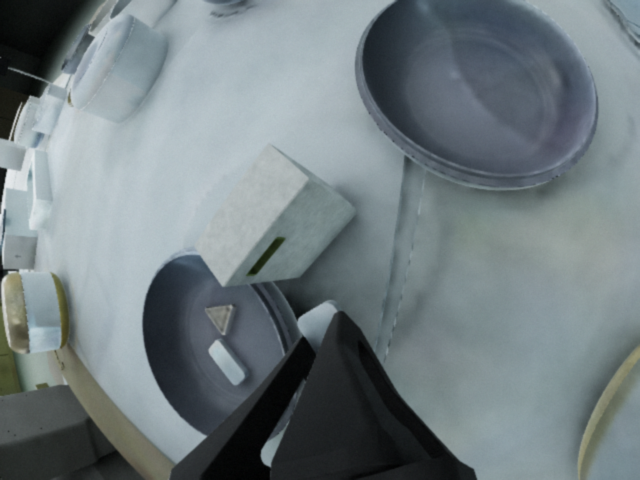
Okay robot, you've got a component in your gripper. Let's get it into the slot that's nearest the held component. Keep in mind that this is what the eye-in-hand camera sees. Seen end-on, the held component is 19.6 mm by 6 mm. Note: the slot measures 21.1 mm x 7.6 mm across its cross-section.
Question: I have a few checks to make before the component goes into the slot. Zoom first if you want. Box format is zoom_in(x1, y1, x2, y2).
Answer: zoom_in(210, 210, 370, 370)
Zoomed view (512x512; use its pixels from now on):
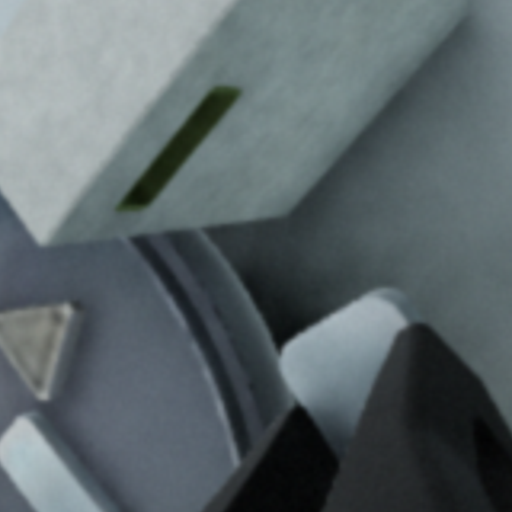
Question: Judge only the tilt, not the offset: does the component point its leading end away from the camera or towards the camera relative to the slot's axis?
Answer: Towards
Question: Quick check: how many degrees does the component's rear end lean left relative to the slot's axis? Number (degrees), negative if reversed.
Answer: 11
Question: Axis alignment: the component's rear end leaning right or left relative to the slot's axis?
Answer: Left
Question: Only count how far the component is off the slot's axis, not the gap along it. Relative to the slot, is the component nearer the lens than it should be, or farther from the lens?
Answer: Farther
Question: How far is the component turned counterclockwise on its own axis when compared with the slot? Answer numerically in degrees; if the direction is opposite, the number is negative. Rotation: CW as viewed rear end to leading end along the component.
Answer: 1
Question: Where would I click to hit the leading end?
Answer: [331, 316]
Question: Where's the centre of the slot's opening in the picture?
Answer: [178, 151]
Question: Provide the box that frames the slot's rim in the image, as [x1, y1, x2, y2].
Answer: [118, 91, 239, 206]
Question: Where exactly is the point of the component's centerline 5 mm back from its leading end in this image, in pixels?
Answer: [351, 348]
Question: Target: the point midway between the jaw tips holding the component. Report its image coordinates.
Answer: [379, 397]
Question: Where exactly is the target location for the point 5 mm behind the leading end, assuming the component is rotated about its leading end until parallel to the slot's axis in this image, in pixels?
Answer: [357, 343]
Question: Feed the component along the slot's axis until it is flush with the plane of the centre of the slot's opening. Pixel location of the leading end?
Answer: [190, 157]
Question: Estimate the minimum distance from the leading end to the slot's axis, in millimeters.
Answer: 4.7
